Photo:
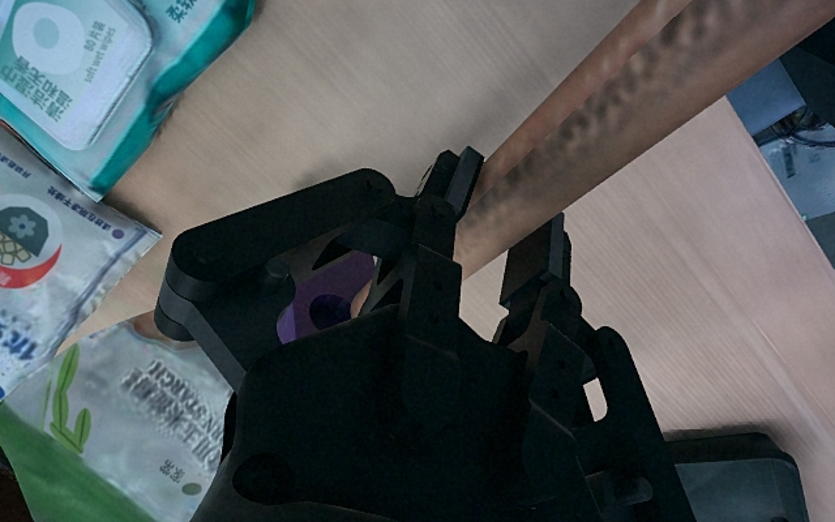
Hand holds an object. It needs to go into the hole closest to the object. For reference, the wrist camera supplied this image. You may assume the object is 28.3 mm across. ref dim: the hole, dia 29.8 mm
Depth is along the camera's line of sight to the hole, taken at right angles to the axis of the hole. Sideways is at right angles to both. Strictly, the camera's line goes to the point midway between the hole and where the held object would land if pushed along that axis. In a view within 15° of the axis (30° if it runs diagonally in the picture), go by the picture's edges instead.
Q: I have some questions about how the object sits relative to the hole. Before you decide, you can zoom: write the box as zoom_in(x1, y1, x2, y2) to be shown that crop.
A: zoom_in(280, 230, 470, 420)
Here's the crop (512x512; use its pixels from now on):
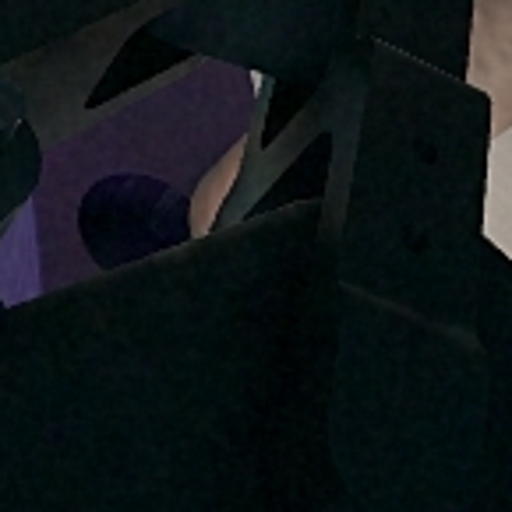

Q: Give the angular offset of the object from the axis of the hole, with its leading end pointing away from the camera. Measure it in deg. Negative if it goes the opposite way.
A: 19

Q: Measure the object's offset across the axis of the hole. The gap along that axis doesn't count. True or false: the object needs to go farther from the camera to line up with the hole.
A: False
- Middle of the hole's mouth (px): (148, 233)
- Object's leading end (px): (253, 224)
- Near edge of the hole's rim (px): (110, 277)
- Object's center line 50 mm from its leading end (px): (355, 137)
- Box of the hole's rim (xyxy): [77, 173, 215, 297]
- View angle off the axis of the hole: 43°
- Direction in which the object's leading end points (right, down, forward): [-0.43, 0.39, 0.81]
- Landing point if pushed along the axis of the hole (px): (235, 245)
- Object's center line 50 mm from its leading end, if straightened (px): (383, 74)
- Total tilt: 19°
